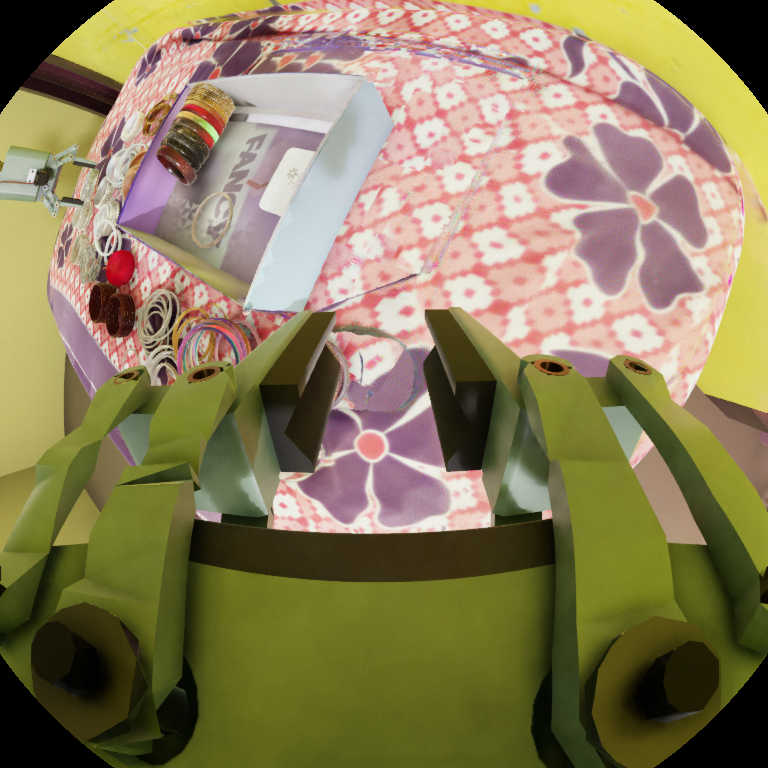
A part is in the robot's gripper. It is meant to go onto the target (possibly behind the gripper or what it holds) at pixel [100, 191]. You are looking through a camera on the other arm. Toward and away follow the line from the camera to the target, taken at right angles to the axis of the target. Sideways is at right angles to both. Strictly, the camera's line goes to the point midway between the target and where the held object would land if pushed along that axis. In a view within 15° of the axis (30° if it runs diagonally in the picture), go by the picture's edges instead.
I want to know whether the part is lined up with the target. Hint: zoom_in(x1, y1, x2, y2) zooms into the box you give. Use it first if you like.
zoom_in(60, 140, 160, 240)
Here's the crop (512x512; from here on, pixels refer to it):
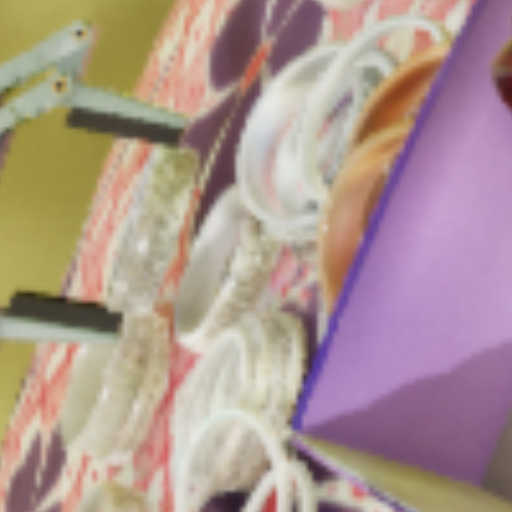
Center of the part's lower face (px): x=171, y=233
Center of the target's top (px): x=208, y=262
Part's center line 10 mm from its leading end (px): x=149, y=229
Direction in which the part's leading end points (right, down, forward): [0.48, -0.09, 0.87]
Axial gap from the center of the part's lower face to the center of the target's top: 14.2 mm
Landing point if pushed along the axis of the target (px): x=201, y=241

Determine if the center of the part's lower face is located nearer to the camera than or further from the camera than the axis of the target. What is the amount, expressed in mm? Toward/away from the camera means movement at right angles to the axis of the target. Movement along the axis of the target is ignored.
Unclear from this view: somewhere between 5.0 mm further and 34.0 mm further. I'd look again from closer, or from another side.

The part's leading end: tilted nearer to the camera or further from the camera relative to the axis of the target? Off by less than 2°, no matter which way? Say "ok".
Nearer

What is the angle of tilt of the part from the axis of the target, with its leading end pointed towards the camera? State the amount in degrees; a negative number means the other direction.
11.5

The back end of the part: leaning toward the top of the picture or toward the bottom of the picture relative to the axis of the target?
Down

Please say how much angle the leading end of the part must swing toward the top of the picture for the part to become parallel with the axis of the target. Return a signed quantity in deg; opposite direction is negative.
-3.3
